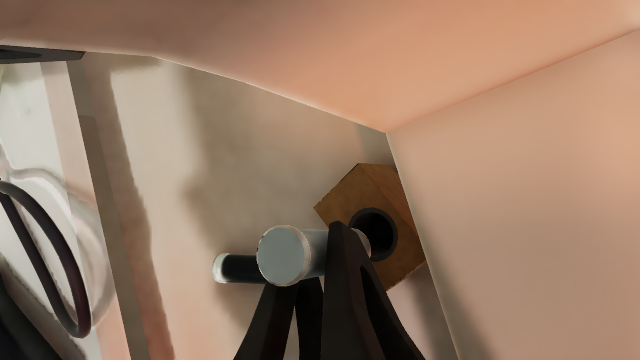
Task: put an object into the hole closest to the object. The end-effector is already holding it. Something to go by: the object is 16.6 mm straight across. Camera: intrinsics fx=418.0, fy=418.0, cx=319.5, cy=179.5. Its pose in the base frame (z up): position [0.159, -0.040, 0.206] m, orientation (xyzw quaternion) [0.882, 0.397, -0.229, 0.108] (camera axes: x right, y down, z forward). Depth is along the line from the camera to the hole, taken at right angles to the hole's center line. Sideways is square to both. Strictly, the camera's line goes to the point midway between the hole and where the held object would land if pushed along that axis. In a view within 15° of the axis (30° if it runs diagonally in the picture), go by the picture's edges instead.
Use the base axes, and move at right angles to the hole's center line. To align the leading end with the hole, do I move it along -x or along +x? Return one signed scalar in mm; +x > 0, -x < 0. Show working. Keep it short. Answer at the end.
Move toward the bottom of the picture ≈ -3.1 mm, along [0.94, -0.35, 0.00]
Move to the far side ≈ -0.4 mm, along [-0.35, -0.94, 0.00]
x: -3.1 × 0.94 + -0.4 × -0.35 = -2.8 mm
=> -2.8

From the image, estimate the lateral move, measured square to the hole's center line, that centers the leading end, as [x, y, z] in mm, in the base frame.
[-2.8, 1.5, 0.0]

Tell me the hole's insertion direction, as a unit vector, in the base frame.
[0.00, 0.00, -1.00]

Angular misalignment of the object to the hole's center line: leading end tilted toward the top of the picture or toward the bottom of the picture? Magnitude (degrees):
Down, 6°

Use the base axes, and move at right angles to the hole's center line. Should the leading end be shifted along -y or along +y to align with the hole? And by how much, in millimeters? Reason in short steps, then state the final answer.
Move toward the bottom of the picture ≈ -3.1 mm, along [0.94, -0.35, 0.00]
Move to the far side ≈ -0.4 mm, along [-0.35, -0.94, 0.00]
y: -3.1 × -0.35 + -0.4 × -0.94 = 1.5 mm
=> +y, 1.5 mm

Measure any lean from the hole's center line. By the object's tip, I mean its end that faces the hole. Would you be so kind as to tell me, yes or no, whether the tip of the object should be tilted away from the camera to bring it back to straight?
No

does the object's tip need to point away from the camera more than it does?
no

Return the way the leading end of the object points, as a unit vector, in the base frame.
[0.07, -0.11, -0.99]

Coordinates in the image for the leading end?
[351, 250]

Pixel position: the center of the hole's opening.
[371, 234]

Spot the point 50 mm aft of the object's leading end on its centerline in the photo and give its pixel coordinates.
[280, 255]

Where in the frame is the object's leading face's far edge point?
[331, 256]

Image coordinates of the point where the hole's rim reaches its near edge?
[391, 227]

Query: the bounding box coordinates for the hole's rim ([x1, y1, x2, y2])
[351, 212, 393, 257]

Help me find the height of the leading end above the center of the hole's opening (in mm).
22.5 mm

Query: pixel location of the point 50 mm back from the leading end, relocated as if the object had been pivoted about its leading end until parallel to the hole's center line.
[274, 278]

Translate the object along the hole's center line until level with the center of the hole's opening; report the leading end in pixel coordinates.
[373, 241]
